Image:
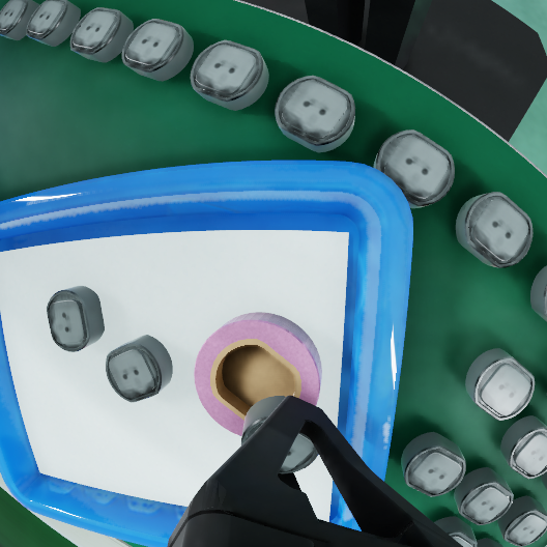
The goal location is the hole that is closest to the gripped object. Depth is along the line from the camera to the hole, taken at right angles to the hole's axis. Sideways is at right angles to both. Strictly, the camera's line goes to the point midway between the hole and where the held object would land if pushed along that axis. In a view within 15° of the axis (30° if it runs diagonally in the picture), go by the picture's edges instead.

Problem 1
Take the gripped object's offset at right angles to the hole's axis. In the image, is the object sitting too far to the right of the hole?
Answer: Yes
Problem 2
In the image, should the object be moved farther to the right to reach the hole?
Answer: No
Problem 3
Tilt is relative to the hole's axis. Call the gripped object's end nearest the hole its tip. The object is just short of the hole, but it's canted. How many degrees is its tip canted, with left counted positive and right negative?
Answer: +10°
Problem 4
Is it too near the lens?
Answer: No
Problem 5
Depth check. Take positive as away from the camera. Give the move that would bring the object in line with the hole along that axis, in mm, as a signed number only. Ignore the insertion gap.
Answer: -9.1
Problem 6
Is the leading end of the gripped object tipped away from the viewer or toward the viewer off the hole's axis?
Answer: toward
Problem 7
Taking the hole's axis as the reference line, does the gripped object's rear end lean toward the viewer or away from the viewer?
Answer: away
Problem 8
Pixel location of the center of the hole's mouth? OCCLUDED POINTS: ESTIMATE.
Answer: [254, 384]
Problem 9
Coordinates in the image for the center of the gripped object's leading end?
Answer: [281, 424]
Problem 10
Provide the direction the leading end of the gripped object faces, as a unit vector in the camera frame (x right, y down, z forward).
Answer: [-0.03, -0.50, 0.86]
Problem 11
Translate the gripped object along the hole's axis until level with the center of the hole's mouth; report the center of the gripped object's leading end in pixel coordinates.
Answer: [283, 419]
